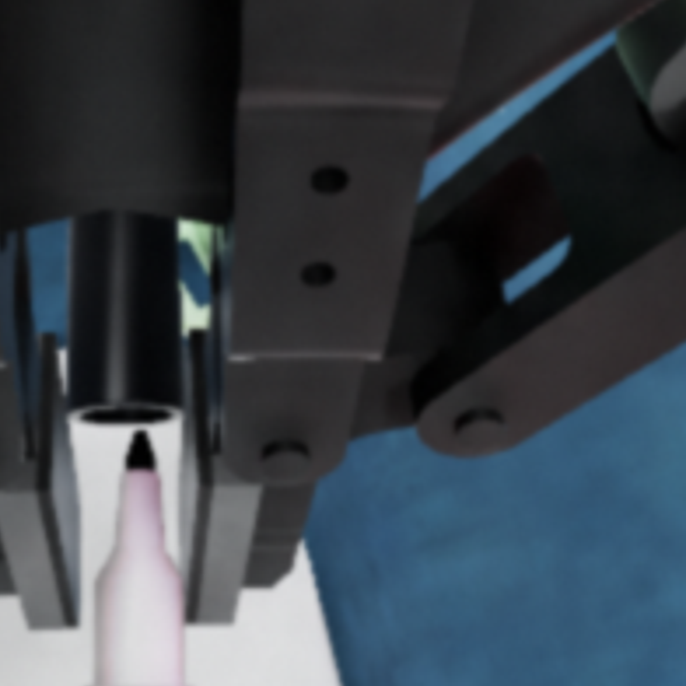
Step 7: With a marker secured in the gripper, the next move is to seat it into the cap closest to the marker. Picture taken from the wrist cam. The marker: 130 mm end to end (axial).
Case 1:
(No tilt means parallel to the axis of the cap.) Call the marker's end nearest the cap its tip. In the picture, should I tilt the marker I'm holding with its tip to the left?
Yes

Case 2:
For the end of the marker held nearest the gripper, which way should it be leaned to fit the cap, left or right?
right

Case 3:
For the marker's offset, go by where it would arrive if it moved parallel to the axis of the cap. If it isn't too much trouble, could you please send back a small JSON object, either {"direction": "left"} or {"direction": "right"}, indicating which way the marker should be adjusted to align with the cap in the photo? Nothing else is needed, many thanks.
{"direction": "left"}

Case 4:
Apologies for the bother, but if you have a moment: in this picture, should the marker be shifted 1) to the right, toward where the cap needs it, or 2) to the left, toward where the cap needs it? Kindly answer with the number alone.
2
